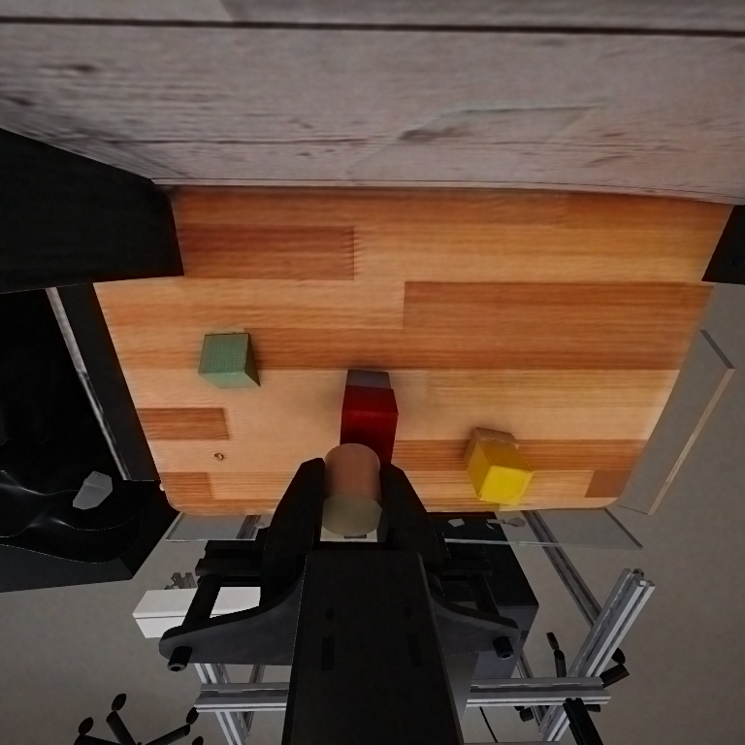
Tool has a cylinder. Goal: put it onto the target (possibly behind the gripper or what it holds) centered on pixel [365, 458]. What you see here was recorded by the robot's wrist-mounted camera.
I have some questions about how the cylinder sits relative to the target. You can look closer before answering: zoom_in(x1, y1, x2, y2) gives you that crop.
zoom_in(240, 380, 440, 580)
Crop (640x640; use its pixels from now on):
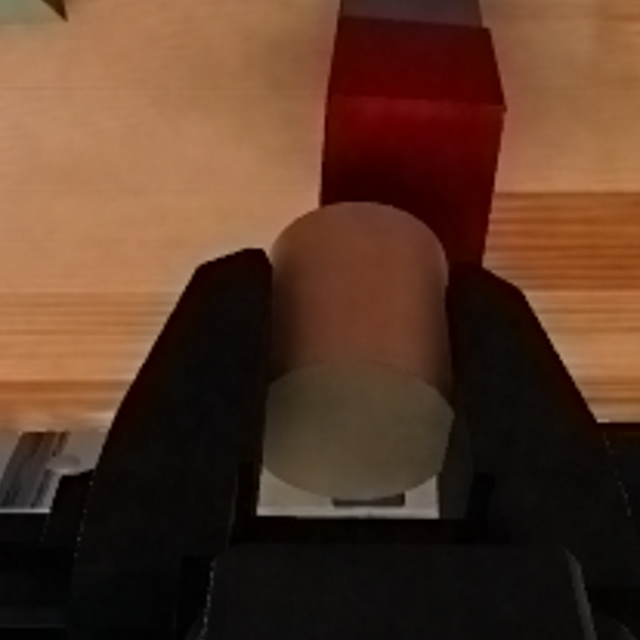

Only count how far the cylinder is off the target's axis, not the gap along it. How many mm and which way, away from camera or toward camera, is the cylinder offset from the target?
3 mm toward the camera.

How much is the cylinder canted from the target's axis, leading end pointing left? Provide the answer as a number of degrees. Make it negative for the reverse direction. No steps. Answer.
-0.8

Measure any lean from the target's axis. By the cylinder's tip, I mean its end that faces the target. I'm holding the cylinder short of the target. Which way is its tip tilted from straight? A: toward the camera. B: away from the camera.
A
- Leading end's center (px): [357, 266]
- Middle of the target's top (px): [400, 251]
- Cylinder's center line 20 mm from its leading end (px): [348, 370]
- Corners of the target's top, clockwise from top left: [323, 94], [507, 108], [466, 384], [307, 375]
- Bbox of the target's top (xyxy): [307, 94, 507, 384]
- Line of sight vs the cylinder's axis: 46.0°
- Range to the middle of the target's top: 16.5 cm
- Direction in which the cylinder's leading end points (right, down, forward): [0.00, -0.47, 0.88]
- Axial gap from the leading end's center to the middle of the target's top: 8 mm
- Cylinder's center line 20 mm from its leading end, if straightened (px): [350, 361]
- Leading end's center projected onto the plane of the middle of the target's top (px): [359, 234]
